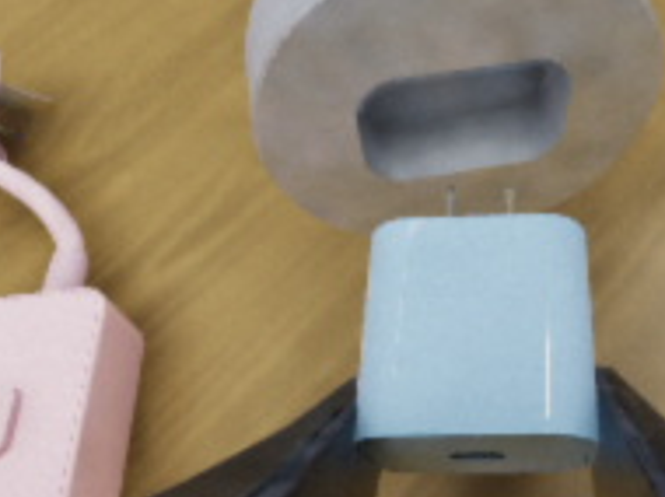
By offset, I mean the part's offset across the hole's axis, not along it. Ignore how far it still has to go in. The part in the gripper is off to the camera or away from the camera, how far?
Away from the camera, 2.3 mm.
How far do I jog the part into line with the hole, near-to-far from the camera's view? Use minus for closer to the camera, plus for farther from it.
-2.3 mm
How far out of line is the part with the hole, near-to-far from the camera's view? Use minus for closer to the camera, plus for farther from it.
+2.3 mm
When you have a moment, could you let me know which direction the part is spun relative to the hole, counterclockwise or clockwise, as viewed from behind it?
Counterclockwise
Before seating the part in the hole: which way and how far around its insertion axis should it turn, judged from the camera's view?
clockwise 6°
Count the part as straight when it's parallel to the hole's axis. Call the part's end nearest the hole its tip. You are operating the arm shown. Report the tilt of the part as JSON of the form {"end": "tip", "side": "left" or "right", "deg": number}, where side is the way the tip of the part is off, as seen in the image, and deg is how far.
{"end": "tip", "side": "right", "deg": 13}
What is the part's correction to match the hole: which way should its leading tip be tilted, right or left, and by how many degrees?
Left, 13 degrees
